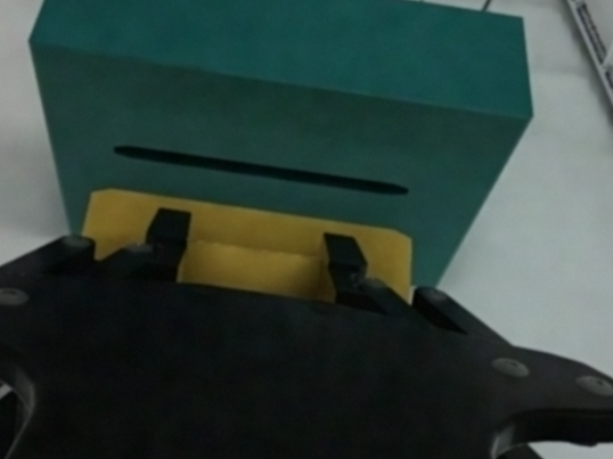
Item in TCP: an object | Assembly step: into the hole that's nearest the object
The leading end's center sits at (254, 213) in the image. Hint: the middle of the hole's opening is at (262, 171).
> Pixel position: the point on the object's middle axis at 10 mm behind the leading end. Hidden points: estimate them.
(249, 253)

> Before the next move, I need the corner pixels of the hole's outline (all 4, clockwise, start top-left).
(113, 143), (410, 186), (405, 197), (114, 155)

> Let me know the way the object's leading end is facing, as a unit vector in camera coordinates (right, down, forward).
[0.09, -0.88, 0.46]

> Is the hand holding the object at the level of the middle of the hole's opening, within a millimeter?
no

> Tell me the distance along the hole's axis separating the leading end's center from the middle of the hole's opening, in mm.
18

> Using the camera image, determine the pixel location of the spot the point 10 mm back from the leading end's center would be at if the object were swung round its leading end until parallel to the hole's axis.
(249, 251)

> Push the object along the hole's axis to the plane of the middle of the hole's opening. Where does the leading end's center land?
(263, 151)

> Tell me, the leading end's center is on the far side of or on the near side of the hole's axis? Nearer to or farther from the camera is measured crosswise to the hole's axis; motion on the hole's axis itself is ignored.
near side

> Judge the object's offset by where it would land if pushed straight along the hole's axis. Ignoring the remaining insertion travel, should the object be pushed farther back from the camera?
Yes.

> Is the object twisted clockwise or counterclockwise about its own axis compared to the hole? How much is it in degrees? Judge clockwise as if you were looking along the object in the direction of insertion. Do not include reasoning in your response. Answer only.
2.0° clockwise

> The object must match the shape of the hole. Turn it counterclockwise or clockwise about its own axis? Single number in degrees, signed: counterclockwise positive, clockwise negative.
2.0

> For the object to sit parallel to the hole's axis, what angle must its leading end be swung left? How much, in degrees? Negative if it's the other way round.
-0.7

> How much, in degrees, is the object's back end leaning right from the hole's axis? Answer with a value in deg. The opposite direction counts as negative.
0.7

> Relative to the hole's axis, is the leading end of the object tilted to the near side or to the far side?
near side

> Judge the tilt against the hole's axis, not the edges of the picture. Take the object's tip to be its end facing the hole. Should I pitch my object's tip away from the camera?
Yes.
